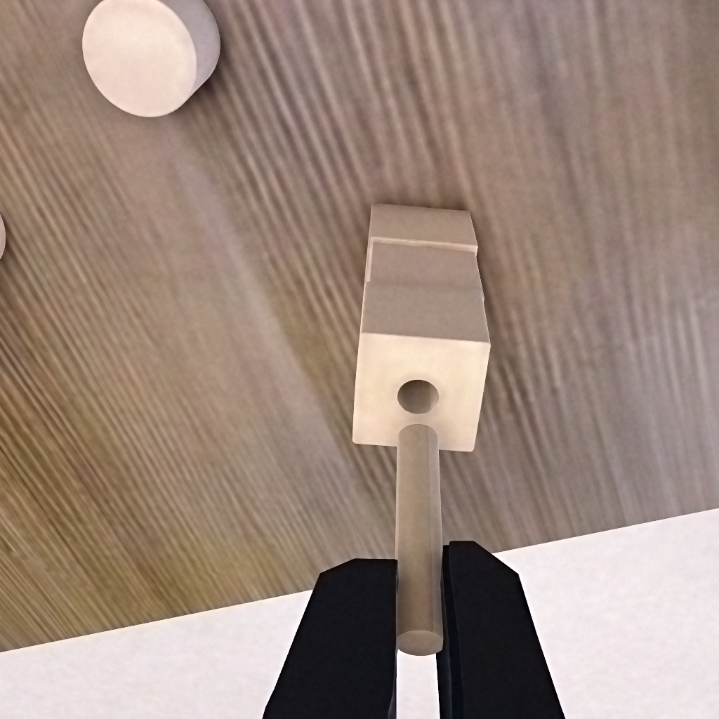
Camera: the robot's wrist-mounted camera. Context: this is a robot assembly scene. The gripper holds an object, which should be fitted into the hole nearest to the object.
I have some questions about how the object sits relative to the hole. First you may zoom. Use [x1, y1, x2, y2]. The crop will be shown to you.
[280, 360, 530, 610]
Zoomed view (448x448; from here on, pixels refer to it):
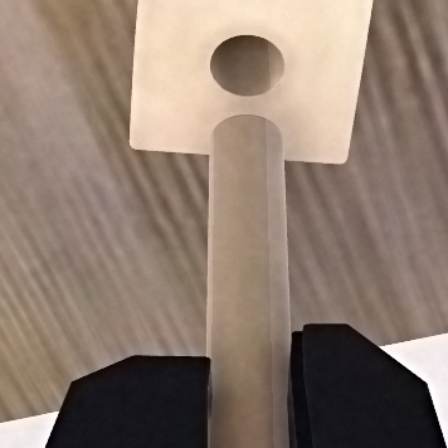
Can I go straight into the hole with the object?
No. Swing the object's rear end 9.8° towards the camera, pivoting on its leading end. Then slide it straight in.
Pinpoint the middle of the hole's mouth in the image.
(247, 66)
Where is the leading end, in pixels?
(246, 137)
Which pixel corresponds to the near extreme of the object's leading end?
(245, 112)
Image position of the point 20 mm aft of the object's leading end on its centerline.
(247, 275)
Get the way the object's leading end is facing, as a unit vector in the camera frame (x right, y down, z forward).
[0.05, -0.66, 0.75]
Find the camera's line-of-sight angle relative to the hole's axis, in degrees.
34.4
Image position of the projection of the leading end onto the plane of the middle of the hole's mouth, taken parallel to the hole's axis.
(243, 64)
